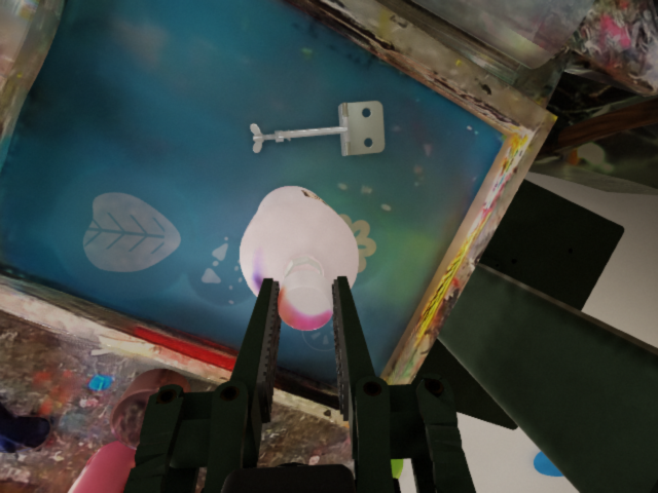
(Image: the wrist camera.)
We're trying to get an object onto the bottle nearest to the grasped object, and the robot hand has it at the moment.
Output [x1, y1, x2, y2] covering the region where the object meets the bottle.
[260, 220, 370, 330]
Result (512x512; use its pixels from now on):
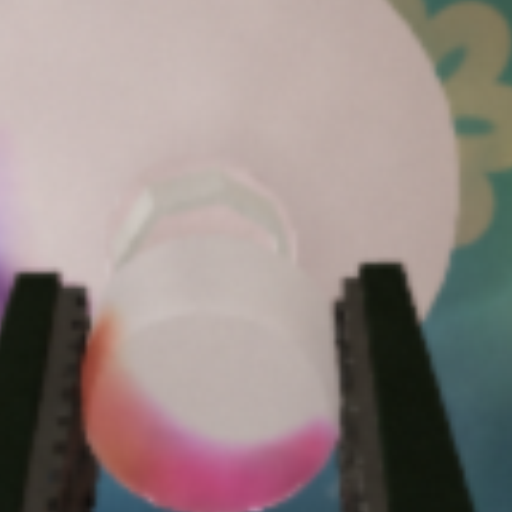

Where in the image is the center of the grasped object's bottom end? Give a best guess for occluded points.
x=214, y=344

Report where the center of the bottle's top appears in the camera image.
x=207, y=281

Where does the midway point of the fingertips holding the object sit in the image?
x=214, y=372

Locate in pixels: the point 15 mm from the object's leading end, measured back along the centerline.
x=211, y=410

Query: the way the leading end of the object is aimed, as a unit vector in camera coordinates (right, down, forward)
[-0.04, -0.34, 0.94]

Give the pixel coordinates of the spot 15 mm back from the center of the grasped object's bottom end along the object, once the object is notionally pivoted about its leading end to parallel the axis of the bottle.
x=225, y=391

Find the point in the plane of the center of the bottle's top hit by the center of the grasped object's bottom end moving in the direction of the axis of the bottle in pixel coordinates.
x=204, y=297

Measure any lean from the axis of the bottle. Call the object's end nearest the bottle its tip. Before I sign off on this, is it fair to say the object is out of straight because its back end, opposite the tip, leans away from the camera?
Yes

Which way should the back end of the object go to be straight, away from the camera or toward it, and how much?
Toward the camera, 7 degrees.

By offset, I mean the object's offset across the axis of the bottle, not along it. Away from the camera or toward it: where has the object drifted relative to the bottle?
Away from it

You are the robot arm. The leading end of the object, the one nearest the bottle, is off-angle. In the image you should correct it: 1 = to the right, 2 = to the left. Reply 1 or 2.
2

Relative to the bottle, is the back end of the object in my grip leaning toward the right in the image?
No

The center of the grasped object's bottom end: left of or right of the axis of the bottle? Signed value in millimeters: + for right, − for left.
-0.9
